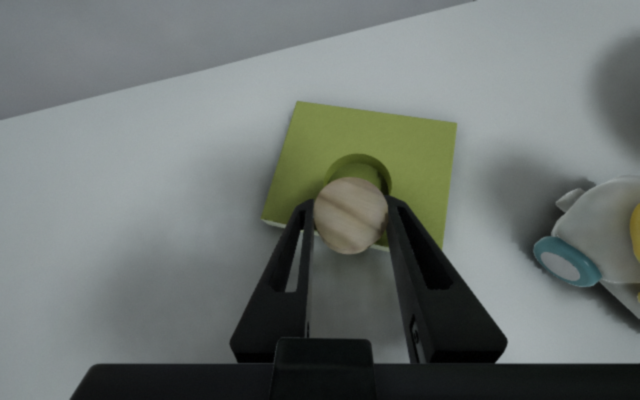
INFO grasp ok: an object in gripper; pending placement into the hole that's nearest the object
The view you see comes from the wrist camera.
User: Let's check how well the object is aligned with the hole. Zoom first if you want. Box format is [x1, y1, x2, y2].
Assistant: [210, 90, 490, 370]
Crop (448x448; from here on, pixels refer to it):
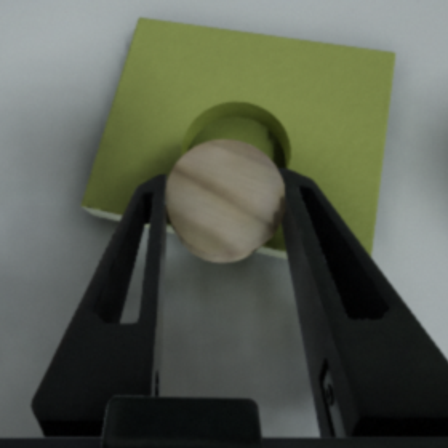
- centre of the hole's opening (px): (235, 150)
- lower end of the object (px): (221, 211)
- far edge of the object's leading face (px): (221, 162)
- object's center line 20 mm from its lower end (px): (224, 196)
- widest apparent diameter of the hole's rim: 109 px
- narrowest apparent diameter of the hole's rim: 101 px
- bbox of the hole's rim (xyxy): [181, 102, 290, 203]
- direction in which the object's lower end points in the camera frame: [0.05, 0.27, 0.96]
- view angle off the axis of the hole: 20 deg
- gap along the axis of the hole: 6.7 mm
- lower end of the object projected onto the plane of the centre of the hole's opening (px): (221, 215)
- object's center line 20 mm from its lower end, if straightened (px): (220, 194)
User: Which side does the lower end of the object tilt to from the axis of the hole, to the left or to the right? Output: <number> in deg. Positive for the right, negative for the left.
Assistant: -4
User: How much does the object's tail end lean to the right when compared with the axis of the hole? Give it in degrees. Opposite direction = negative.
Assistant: 4
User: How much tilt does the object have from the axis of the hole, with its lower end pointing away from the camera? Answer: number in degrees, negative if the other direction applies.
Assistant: 2
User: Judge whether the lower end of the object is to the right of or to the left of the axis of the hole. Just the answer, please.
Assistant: left
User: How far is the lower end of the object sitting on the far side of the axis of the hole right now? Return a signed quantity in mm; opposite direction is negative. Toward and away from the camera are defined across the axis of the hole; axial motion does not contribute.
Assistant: -22.1
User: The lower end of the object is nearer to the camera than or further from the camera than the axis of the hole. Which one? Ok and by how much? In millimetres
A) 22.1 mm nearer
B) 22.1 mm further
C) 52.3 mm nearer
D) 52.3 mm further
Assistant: A
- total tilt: 4 deg
